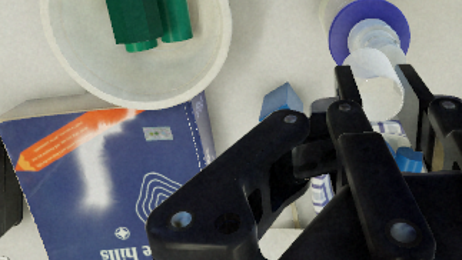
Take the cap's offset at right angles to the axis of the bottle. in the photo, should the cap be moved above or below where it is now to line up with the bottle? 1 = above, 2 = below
1
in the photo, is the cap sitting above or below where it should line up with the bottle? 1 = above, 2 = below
2
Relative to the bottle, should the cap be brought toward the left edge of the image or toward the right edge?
It should be brought toward the right edge.
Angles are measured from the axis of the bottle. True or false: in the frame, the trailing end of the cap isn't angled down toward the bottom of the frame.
False
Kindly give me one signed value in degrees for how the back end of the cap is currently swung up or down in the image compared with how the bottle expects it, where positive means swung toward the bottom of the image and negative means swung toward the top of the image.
+4°
